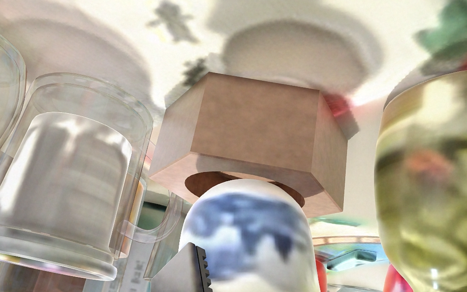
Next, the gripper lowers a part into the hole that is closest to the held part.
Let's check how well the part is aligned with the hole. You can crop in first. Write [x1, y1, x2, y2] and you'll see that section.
[130, 2, 420, 292]
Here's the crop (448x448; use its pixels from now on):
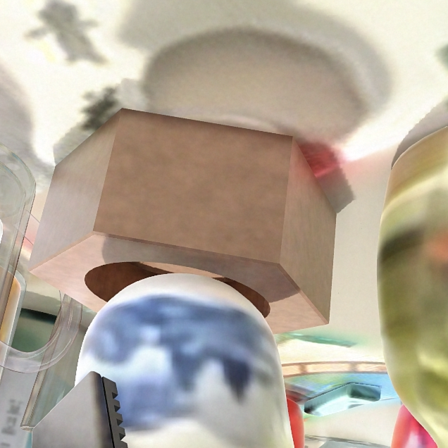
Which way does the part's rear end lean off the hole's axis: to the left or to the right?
right
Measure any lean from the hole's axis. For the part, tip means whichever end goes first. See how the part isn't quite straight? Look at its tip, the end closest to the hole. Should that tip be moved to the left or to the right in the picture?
Right
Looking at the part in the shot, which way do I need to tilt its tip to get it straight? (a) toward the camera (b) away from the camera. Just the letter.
a
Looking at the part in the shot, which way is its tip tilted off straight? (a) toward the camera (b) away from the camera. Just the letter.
b
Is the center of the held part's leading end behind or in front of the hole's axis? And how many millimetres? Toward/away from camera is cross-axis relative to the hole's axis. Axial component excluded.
in front, 14 mm
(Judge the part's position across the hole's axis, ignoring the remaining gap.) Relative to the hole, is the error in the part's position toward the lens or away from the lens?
Toward the lens
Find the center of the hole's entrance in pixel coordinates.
(176, 298)
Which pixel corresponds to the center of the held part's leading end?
(178, 309)
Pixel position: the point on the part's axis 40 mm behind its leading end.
(179, 436)
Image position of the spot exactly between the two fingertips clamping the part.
(92, 416)
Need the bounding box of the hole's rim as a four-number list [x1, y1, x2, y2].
[84, 261, 270, 326]
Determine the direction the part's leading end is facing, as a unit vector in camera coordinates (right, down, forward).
[0.02, -0.76, 0.65]
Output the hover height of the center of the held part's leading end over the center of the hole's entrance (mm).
8 mm
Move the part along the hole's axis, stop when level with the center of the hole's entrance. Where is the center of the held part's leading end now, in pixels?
(183, 285)
